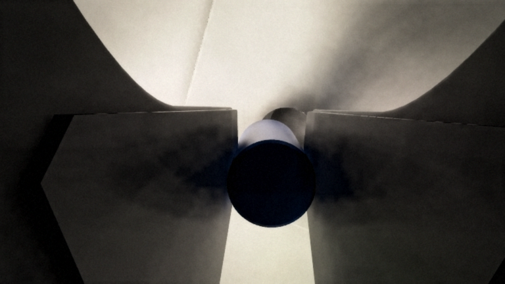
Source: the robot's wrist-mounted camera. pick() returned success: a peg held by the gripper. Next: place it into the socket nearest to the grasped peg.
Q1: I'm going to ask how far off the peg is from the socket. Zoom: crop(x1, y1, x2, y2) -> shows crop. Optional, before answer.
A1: crop(90, 30, 320, 260)
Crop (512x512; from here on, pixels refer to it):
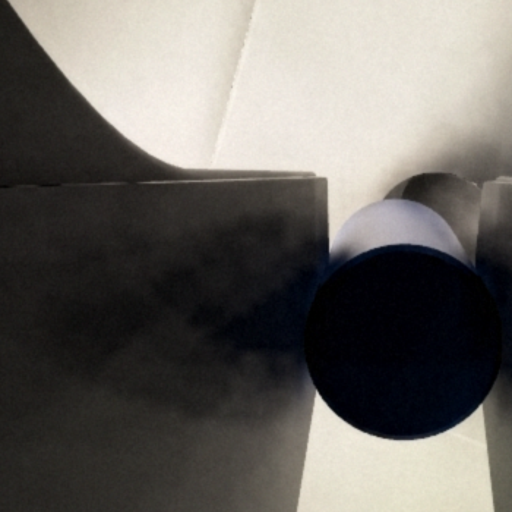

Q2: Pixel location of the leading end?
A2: [395, 264]

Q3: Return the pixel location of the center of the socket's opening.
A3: [438, 240]

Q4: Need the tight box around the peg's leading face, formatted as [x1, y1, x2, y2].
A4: [329, 198, 461, 330]

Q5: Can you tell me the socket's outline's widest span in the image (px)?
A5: 137 px

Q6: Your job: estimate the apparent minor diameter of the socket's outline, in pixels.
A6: 130 px

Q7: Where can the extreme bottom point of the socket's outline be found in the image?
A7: [437, 307]

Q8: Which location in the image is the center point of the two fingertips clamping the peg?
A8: [396, 215]

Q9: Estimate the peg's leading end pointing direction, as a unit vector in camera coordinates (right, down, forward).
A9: [0.02, -0.12, 0.99]

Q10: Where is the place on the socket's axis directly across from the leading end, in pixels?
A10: [430, 248]

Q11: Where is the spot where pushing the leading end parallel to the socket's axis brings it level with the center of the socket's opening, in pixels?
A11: [404, 256]

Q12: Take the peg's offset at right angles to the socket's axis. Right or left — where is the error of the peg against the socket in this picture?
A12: Left

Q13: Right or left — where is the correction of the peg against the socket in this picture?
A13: Right

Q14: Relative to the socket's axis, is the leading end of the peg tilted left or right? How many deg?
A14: Left, 15 deg

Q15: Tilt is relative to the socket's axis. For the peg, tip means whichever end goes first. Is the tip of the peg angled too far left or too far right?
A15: Too far left

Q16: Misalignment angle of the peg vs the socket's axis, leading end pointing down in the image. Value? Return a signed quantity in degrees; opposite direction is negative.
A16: 6

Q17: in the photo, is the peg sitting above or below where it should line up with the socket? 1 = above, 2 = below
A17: 2

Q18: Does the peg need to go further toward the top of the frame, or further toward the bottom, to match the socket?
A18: Further toward the top

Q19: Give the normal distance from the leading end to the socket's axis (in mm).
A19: 4.9 mm
